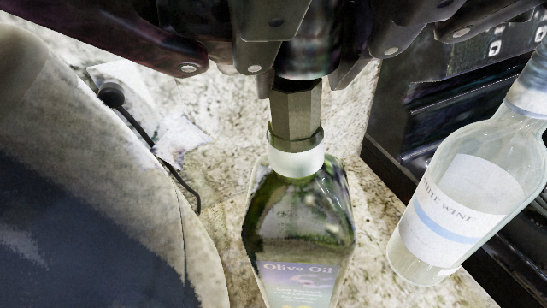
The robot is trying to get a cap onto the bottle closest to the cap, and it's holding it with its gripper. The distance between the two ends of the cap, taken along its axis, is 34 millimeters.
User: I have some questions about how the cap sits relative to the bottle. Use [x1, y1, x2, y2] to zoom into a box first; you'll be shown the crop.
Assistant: [250, 0, 390, 140]
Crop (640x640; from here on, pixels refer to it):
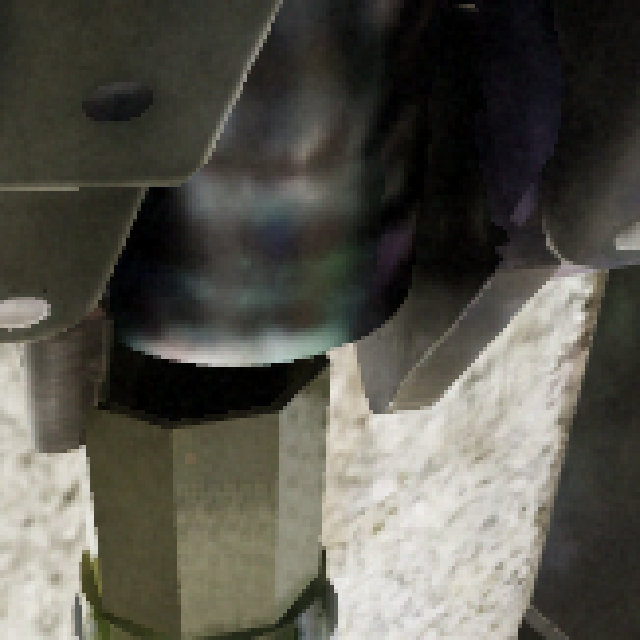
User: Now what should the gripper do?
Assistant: Tilt the cap's tail end 3° away from the camera, pivoting on its leading end. Shift the cap 4.3 mm left and 1.8 mm towards the camera. Then guide it straight on.
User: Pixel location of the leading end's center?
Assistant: (239, 273)
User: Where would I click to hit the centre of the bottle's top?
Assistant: (194, 356)
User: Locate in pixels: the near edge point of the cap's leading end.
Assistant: (243, 366)
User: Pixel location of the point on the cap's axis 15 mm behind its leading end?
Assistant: (242, 103)
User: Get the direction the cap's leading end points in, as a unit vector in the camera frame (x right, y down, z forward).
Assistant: [0.07, 0.66, 0.74]
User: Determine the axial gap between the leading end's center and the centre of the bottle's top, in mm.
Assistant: 7.2 mm
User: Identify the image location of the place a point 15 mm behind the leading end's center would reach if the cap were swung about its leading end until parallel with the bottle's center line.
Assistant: (239, 100)
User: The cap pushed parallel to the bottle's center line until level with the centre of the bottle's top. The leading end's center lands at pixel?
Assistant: (239, 345)
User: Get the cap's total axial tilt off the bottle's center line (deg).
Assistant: 3°
